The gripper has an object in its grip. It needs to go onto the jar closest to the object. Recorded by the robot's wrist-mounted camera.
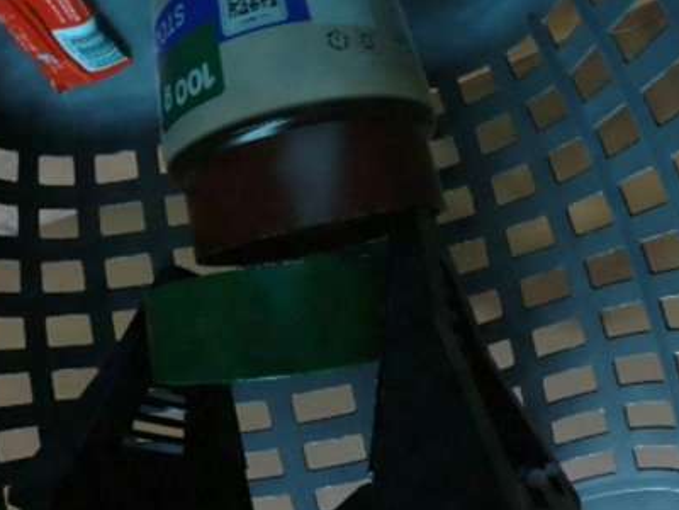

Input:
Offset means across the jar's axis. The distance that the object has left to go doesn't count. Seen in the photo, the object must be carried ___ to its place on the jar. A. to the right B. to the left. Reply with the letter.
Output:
A

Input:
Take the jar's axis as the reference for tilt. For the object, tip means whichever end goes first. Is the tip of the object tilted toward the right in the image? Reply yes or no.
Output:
yes

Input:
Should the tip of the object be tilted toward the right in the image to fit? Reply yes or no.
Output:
no

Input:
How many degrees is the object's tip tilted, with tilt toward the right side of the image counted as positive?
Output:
4°

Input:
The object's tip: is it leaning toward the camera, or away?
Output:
away

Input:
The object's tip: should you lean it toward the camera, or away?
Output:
toward
